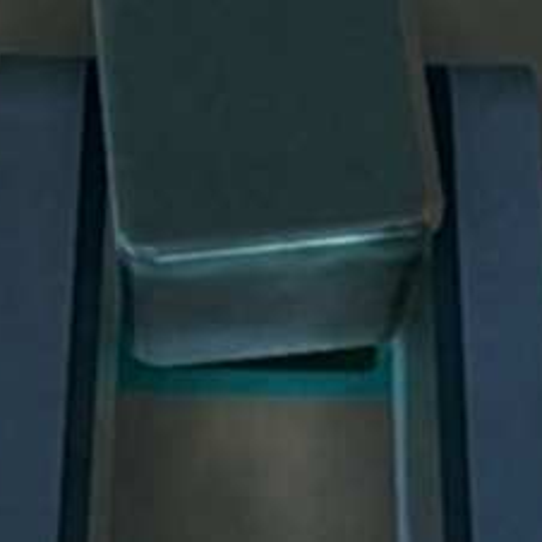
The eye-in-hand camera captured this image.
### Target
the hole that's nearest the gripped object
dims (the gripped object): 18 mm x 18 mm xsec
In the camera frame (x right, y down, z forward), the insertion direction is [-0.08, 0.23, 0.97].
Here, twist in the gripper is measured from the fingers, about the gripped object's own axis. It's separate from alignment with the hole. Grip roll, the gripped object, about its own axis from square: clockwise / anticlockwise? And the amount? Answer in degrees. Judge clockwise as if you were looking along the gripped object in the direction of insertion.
7° anticlockwise
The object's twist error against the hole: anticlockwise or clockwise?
The twist error is anticlockwise.
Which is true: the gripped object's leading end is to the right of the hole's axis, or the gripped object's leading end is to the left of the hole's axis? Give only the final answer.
Left
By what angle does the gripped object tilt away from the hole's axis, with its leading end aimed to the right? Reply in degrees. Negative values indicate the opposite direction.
-1
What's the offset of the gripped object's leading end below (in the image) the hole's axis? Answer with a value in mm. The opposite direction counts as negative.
+2.2
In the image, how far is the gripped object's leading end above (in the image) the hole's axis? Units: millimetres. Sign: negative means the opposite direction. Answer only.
-2.2
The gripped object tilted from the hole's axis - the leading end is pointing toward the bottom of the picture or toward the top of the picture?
Down
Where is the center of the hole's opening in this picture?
[261, 241]
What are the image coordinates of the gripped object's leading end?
[254, 228]
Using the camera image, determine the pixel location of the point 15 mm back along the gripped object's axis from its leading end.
[261, 144]
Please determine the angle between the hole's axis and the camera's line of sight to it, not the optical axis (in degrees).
12
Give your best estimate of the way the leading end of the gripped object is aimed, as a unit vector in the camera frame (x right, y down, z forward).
[-0.09, 0.35, 0.93]
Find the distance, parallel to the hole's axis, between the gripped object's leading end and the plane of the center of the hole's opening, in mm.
Hard to tell when looking along the axis: probably 2 to 18 mm. A side view would settle it.
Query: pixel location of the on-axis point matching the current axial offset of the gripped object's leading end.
[265, 195]
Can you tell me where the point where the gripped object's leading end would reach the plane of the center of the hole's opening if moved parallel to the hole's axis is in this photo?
[251, 270]
